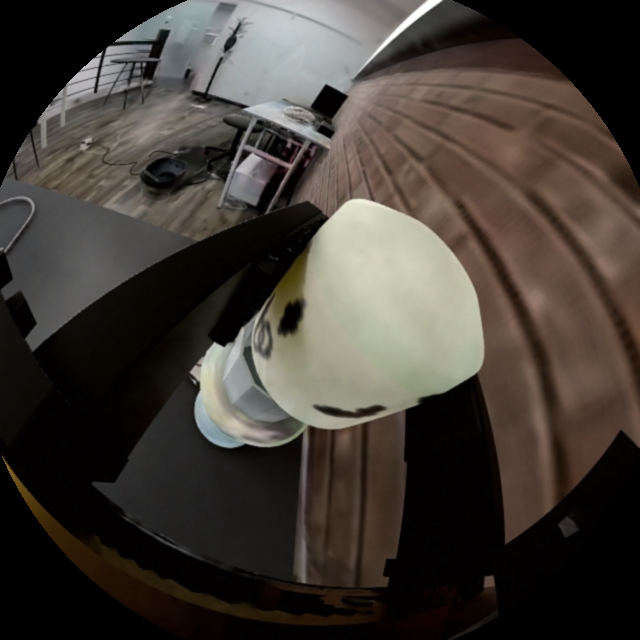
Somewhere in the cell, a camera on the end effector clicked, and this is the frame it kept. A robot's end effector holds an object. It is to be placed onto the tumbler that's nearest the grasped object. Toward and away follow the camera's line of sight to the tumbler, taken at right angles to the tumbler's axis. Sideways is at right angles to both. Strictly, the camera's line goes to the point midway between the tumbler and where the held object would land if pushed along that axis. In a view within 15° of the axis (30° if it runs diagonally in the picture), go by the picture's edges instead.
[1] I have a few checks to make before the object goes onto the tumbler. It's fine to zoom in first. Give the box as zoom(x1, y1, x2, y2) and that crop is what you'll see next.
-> zoom(210, 180, 600, 570)
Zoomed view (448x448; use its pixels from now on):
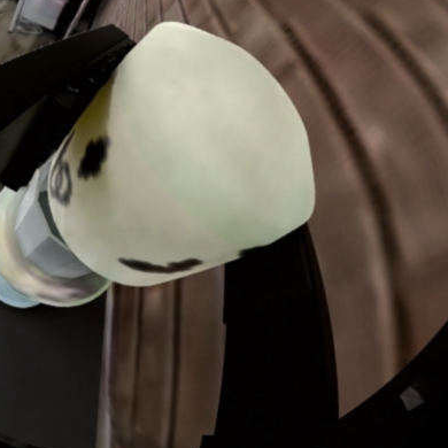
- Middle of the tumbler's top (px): [99, 199]
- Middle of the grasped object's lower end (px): [134, 197]
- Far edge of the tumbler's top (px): [137, 170]
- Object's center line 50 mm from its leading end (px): [238, 118]
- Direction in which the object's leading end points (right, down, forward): [-0.50, 0.48, 0.72]
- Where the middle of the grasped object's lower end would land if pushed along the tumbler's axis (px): [106, 216]
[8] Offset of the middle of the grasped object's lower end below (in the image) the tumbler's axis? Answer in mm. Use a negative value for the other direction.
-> +8
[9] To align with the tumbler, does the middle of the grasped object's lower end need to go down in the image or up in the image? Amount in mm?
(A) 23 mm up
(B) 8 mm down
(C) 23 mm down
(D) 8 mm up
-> D
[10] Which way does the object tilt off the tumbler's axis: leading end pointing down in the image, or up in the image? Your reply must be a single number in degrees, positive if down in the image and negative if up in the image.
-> +0.4
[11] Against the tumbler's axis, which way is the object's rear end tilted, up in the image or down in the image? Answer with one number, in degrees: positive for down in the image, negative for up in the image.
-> -0.4
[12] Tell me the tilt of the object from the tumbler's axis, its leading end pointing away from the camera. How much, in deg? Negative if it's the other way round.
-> -0.3
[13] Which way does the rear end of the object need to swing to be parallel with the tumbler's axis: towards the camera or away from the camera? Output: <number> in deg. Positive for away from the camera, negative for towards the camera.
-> -0.3
